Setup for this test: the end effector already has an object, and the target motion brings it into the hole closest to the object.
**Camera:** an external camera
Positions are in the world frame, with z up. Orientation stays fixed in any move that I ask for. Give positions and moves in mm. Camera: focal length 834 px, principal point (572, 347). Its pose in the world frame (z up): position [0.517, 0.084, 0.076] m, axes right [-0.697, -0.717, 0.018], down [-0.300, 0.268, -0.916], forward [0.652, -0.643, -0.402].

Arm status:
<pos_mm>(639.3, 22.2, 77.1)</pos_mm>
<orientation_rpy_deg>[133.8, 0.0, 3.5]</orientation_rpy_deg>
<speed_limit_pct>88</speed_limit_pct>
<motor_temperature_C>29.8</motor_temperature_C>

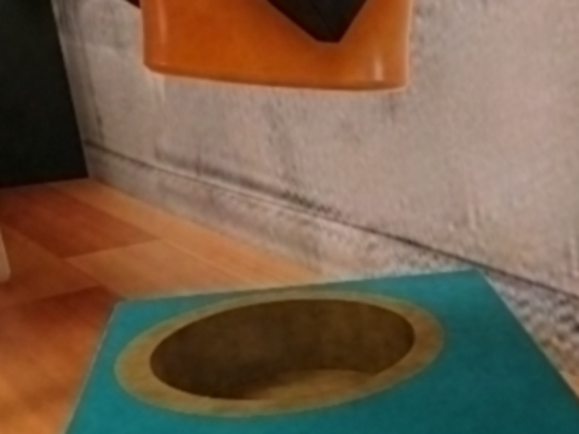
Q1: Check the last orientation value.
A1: [133.8, 0.0, 3.5]
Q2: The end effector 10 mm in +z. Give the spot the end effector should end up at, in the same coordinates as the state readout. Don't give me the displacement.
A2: (639.3, 22.2, 87.1)
